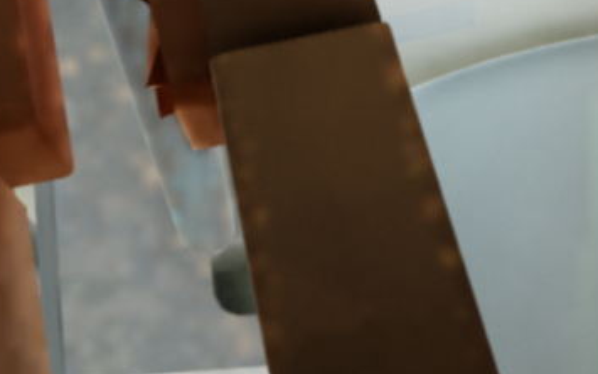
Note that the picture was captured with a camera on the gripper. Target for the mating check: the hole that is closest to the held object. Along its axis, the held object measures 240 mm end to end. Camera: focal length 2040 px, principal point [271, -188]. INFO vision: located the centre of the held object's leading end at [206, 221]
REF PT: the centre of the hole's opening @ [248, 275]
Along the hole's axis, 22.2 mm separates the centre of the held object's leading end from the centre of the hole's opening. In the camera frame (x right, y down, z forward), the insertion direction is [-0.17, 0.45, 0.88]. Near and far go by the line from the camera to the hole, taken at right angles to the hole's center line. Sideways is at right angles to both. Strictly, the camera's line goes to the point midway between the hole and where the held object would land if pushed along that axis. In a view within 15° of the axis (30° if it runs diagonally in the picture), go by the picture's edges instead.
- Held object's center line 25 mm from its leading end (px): [194, 182]
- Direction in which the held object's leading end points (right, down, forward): [0.03, 0.37, 0.93]
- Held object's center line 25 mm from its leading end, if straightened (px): [236, 165]
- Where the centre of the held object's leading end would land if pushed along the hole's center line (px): [183, 264]

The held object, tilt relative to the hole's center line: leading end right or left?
Right

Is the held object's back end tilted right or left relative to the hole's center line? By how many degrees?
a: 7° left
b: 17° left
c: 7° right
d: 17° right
a

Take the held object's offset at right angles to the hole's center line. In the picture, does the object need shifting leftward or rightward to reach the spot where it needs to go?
It needs shifting rightward.

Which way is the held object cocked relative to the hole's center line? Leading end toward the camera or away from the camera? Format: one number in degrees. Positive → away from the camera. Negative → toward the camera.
+10

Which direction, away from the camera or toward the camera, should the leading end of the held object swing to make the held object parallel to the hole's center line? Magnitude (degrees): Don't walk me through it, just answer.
10° toward
